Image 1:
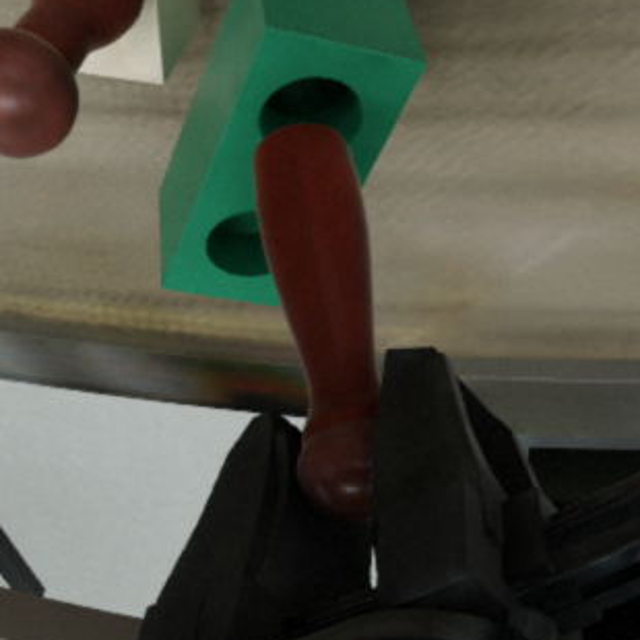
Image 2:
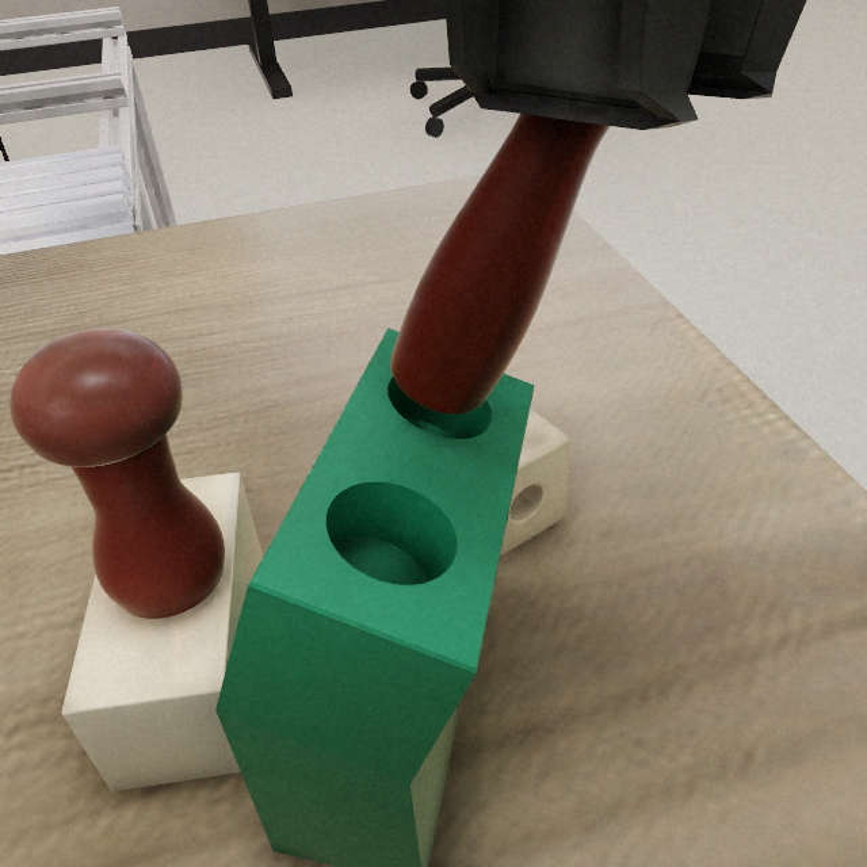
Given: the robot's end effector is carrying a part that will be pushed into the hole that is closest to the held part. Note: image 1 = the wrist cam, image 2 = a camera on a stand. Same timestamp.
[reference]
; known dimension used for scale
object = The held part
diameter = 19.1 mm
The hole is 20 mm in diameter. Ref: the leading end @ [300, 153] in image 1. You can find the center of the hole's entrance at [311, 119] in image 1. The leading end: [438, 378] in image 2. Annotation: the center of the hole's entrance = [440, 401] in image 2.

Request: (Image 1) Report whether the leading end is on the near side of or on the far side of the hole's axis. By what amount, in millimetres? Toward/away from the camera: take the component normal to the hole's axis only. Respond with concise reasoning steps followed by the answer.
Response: Image 1: leading end at [300, 153], hole at [311, 119]
Image 2: leading end at [438, 378], hole at [440, 401]
Let g be the gap along the axis, d the offset away from image 1's camera, and s the offset to the right in image 1
s ≈ -3.2 mm
In image 1 it looks 5.9 mm out along the axis: 0.65 g + 0.76 d + 0.01 s = 5.9
In image 2 it looks 3.6 mm out along the axis: 0.82 g - 0.5 d + 0.28 s = 3.6
Solving: g = 6.7 mm, d = 2.0 mm
Final answer: far side, 2.0 mm
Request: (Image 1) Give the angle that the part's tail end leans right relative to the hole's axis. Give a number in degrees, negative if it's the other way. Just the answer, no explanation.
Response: 0
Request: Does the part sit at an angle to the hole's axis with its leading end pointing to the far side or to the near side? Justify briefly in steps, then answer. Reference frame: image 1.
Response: If it were straight, the part would be seen about 42° from end-on
It's seen about 49° from end-on
Its tail end leans 49 - 42 = 7° to the far side, so its leading end points to the near side
Final answer: near side
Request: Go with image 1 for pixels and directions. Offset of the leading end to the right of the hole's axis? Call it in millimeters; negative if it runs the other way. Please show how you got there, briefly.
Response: Leading end at [300, 153], hole at [311, 119]
Gap along the axis ≈ 6.7 mm
Pushed straight in, it lands at [296, 130]
Its miss has a component of 17.1 px left
Scale that way ≈ 5.27 px/mm
Offset = 17.1 / 5.27 = 3.2 mm
Final answer: -3.2
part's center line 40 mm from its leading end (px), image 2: [534, 179]
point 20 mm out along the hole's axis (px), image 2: [477, 310]
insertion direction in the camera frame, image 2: [-0.30, 0.74, 0.60]
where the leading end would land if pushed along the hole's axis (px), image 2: [426, 407]
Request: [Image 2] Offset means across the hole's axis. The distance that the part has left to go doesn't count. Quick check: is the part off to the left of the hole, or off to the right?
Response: It's off to the left.
